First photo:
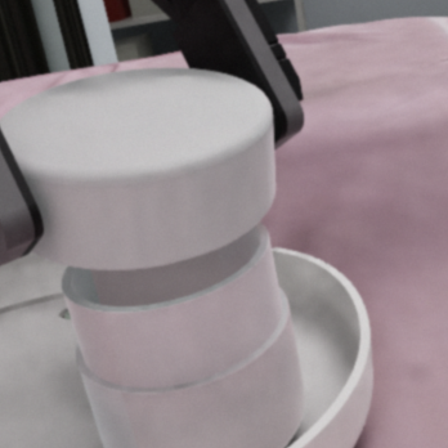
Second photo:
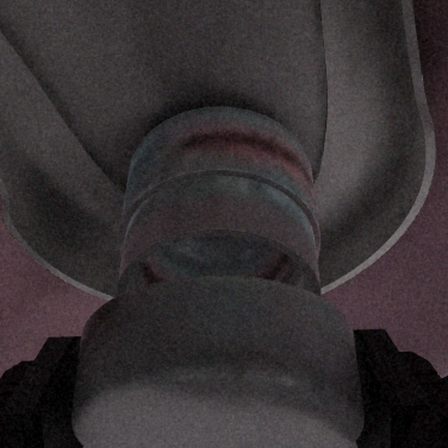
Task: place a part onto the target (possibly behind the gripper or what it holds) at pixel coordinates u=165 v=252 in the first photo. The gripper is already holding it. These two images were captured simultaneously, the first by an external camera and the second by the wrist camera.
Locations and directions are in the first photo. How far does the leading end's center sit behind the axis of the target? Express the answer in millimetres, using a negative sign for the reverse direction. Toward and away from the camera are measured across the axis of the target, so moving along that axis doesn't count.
2.2
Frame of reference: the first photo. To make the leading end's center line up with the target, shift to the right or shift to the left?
Right
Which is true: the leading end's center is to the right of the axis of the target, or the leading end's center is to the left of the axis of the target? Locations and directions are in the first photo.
Left
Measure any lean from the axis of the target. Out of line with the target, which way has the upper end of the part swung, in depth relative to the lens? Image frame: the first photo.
Toward the lens
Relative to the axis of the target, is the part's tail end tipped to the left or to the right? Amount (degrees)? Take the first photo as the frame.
5.2° right
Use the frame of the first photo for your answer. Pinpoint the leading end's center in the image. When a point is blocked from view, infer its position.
[145, 193]
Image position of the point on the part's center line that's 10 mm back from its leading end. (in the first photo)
[139, 151]
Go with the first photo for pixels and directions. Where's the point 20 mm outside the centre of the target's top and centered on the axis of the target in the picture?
[144, 167]
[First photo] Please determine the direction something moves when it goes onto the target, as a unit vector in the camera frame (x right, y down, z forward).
[0.18, 0.93, 0.33]
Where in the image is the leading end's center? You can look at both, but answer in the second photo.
[217, 345]
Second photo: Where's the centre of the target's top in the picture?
[218, 303]
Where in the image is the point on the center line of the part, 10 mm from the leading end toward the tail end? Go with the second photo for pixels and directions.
[217, 391]
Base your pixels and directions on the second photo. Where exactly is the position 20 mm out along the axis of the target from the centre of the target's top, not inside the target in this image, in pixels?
[218, 379]
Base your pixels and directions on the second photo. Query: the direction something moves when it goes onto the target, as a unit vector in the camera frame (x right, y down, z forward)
[0.01, -0.68, 0.74]
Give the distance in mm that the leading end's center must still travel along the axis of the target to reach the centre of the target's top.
13.5 mm
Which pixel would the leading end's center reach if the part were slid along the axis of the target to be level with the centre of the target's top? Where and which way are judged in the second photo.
[218, 295]
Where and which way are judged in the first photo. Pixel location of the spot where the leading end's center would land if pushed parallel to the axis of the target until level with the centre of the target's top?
[158, 250]
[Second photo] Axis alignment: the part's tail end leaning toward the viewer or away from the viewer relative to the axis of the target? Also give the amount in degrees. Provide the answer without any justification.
10.2° away
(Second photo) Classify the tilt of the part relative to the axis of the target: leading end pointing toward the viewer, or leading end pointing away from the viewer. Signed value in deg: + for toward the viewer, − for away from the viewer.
10.2
